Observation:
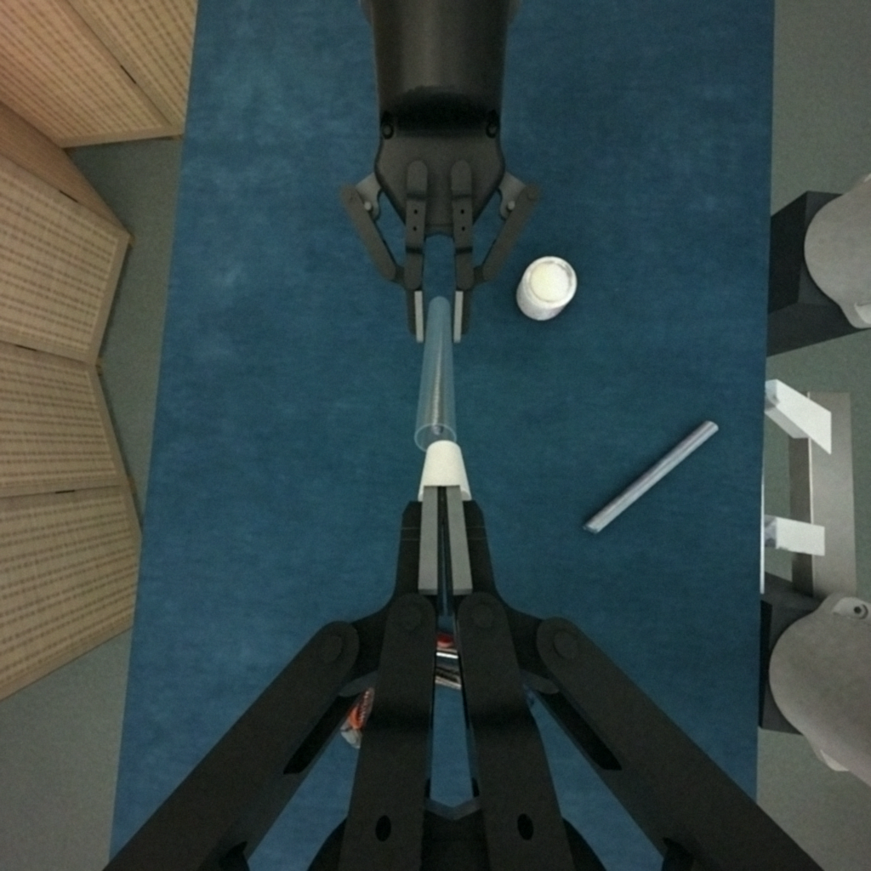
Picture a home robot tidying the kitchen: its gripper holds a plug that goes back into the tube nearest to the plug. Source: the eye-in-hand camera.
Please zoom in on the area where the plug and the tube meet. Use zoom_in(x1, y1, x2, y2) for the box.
zoom_in(400, 380, 530, 510)
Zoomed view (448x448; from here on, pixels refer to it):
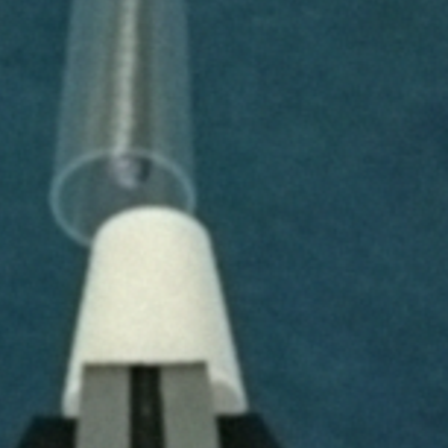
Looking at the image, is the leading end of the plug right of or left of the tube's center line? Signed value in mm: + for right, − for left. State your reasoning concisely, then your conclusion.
Leading end at (151, 243), tube at (122, 204)
Gap along the axis ≈ 12.2 mm
Pushed straight in, it lands at (151, 182)
Its miss has a component of 28.0 px right
Scale that way ≈ 6.94 px/mm
Offset = 28.0 / 6.94 = 4.0 mm
Final answer: 4.0
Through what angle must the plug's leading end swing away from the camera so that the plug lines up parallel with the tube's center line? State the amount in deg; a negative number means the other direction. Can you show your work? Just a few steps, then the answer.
If it were straight, the plug would be seen about 45° from end-on
It's seen about 49° from end-on
Its tail end leans 49 - 45 = 4° farther from the camera, so its leading end points closer to the camera
Final answer: 4
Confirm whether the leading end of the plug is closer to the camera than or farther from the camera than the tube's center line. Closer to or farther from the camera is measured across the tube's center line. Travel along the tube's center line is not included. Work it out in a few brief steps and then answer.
Leading end at (151, 243), tube at (122, 204)
Gap along the axis ≈ 12.2 mm
Pushed straight in, it lands at (151, 182)
Its miss has a component of 22.6 px closer to the camera
Scale that way ≈ 5.14 px/mm
Offset = 22.6 / 5.14 = 4.4 mm
Final answer: Closer
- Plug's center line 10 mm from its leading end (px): (152, 303)
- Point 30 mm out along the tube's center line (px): (119, 370)
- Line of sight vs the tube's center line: 43°
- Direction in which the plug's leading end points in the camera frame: [0.01, -0.72, 0.69]
